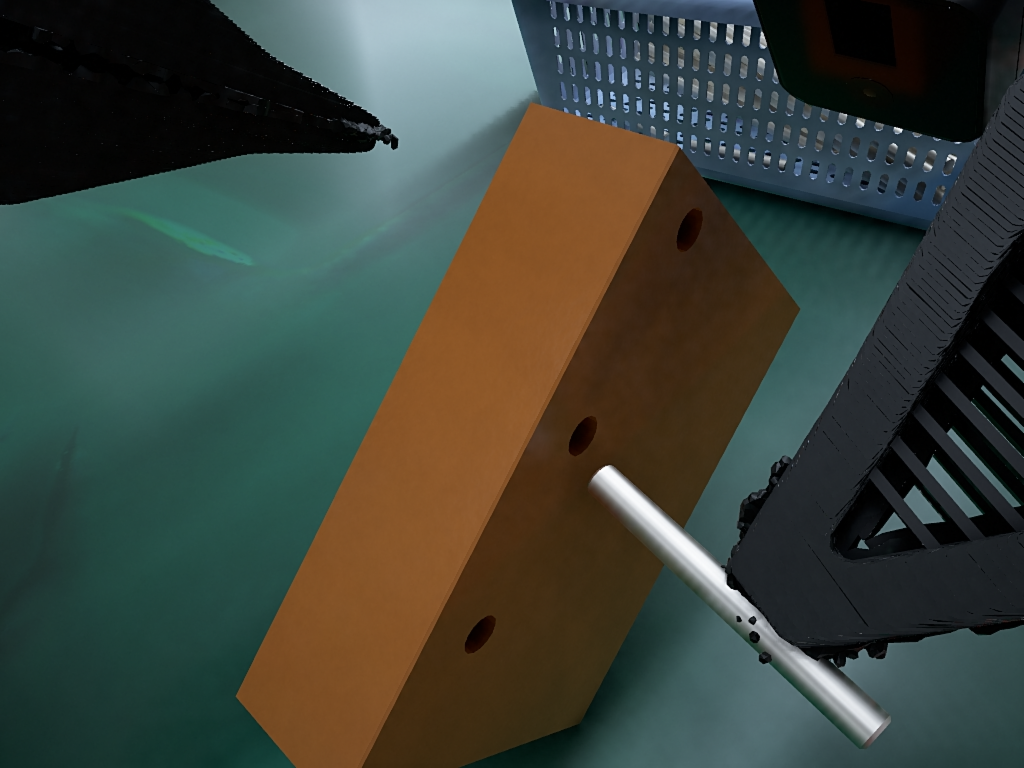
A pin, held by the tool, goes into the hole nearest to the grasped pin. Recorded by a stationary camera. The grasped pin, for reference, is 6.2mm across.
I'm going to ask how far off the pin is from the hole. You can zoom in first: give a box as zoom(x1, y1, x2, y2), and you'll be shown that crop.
zoom(500, 340, 760, 600)
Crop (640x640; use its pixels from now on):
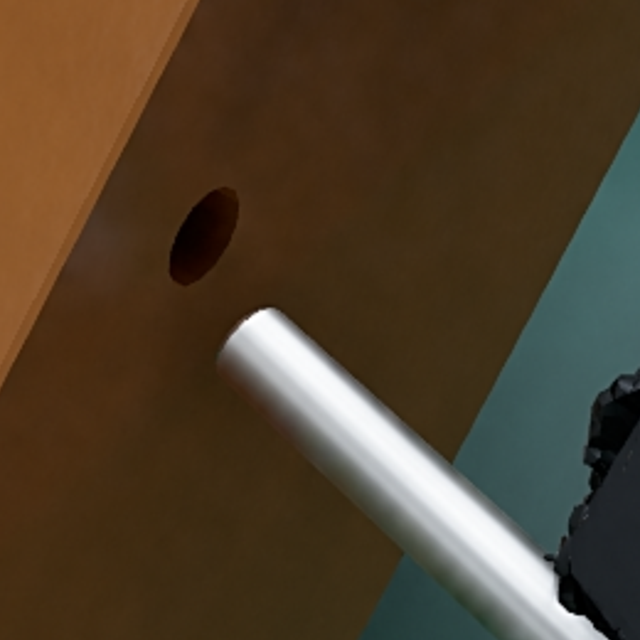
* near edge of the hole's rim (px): (182,222)
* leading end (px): (242,337)
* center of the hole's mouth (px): (204,236)
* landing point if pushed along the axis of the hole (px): (168,292)
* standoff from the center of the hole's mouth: 6.8 mm
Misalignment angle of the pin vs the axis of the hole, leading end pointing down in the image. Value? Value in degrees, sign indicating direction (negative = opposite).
-11
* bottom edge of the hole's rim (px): (176,285)
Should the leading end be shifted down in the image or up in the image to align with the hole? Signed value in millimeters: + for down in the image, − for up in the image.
-4.8
